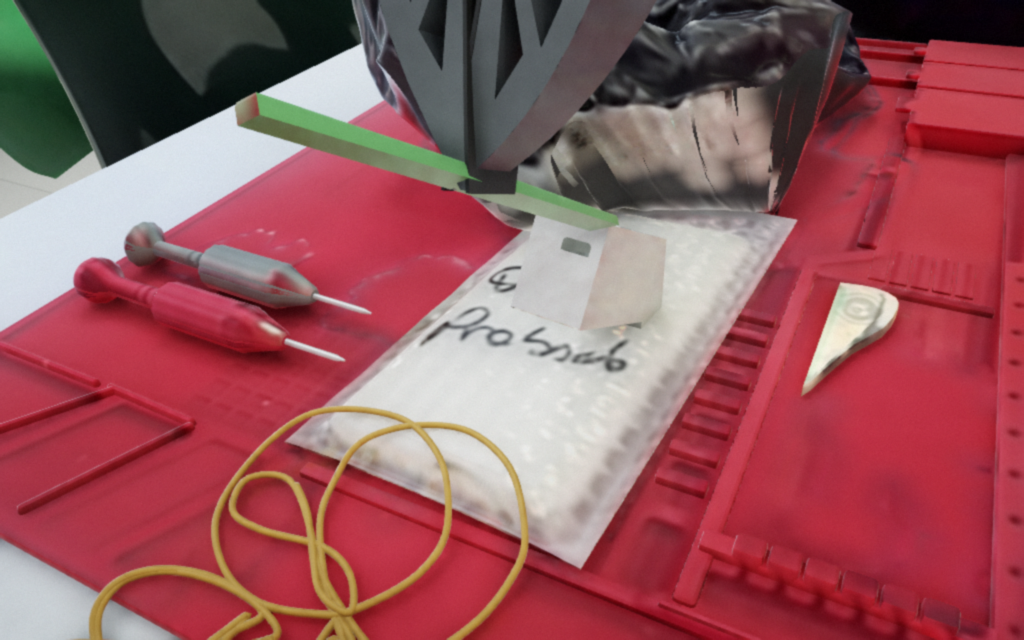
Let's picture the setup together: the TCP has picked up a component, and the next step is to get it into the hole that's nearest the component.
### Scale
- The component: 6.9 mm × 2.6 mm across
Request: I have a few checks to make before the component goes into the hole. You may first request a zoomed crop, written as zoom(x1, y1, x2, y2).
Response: zoom(530, 160, 680, 310)
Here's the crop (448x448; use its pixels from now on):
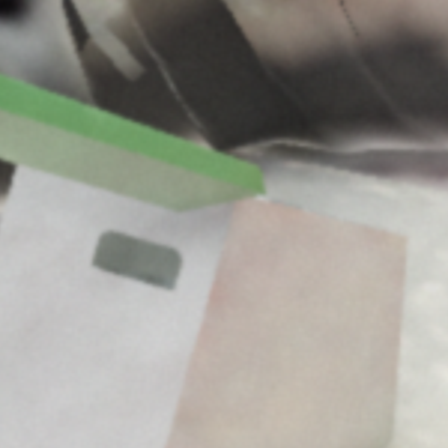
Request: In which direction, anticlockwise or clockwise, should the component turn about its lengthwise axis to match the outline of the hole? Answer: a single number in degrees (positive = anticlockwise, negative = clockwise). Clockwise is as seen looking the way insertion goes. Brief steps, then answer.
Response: Across its leading end, its midline runs from [224, 171] to [229, 203]
Matched to the hole, that would run from [231, 172] to [222, 203]
So it's rolled about 28° anticlockwise
=> -28
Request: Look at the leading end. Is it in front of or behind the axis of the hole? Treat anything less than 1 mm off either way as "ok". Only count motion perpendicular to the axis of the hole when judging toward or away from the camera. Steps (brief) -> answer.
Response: Leading end at [226, 187], hole at [137, 259]
Gap along the axis ≈ 1.1 mm
Pushed straight in, it lands at [230, 188]
Its miss has a component of 76.6 px toward the viewer
Scale that way ≈ 11.53 px/mm
Offset = 76.6 / 11.53 = 6.6 mm
=> In front
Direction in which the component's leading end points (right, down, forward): [0.39, -0.02, 0.92]
